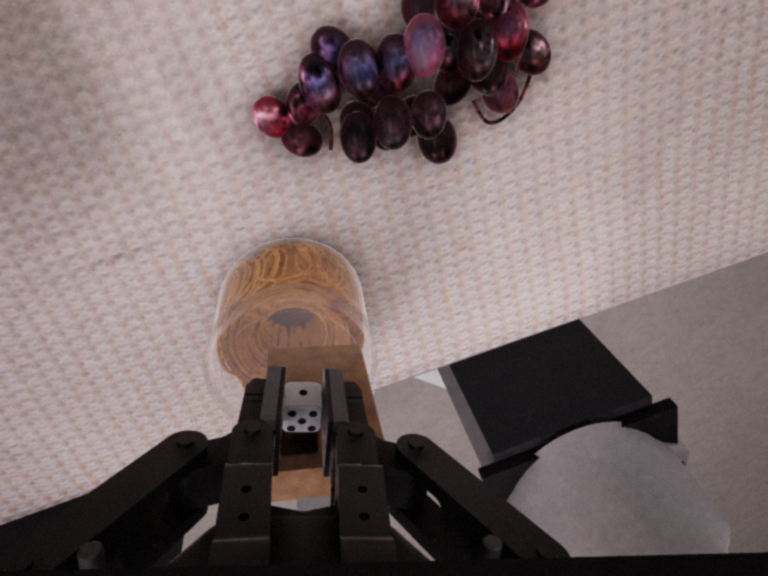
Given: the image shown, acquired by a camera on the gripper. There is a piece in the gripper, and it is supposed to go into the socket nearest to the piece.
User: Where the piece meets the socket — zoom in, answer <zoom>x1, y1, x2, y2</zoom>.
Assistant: <zoom>240, 360, 340, 460</zoom>
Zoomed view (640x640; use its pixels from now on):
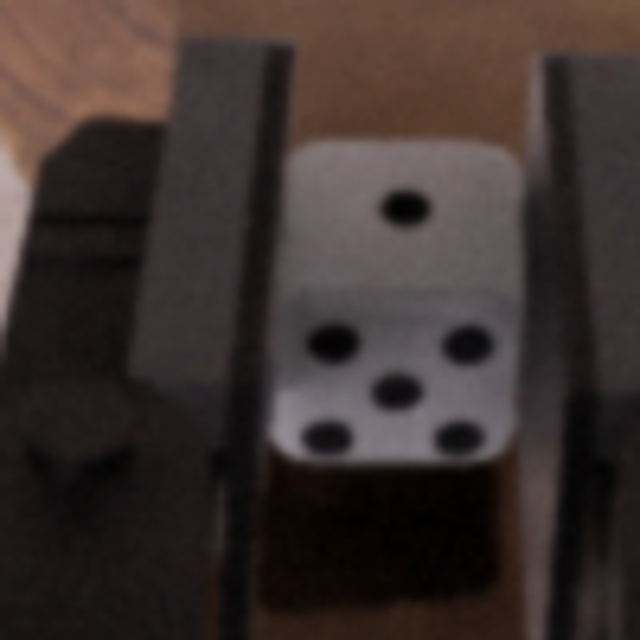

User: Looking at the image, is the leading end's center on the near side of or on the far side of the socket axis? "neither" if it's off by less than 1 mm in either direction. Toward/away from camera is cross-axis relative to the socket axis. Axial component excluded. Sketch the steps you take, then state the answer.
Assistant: Leading end at [391, 389], socket at [373, 510]
Gap along the axis ≈ 6.8 mm
Pushed straight in, it lands at [392, 470]
Its miss has a component of 38.2 px to the far side
Scale that way ≈ 11.42 px/mm
Offset = 38.2 / 11.42 = 3.3 mm
Final answer: far side

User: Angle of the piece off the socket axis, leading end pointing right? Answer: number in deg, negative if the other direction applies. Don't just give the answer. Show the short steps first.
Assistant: Leading end at [391, 389]
10 mm back along its center line: [400, 272]
If it were straight, that would be at [388, 266]
The difference has a component of 12.0 px right
At about 16.57 px/mm, that's 12.0 / 16.57 = 0.7 mm
Its back end leans asin(0.7 / 10) = 4° that way, so its leading end points left
Final answer: -4

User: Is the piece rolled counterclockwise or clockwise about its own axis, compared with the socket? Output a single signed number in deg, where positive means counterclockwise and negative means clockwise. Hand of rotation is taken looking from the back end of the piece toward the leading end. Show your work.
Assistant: Across its leading end, its midline runs from [273, 388] to [506, 390]
Matched to the socket, that would run from [273, 393] to [506, 386]
So it's rolled about 3° clockwise
Final answer: -3

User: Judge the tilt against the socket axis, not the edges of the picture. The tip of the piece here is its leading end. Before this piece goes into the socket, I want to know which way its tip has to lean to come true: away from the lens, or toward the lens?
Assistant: Toward the lens

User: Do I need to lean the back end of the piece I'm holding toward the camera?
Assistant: No.

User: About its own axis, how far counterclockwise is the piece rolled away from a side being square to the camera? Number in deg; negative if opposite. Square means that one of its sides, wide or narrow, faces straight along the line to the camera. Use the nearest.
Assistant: 3

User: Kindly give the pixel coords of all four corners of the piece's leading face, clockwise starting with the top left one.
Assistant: [278, 304], [504, 307], [509, 479], [269, 478]

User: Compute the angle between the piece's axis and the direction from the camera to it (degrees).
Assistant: 44

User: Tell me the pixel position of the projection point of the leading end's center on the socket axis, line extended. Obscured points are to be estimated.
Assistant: [371, 428]
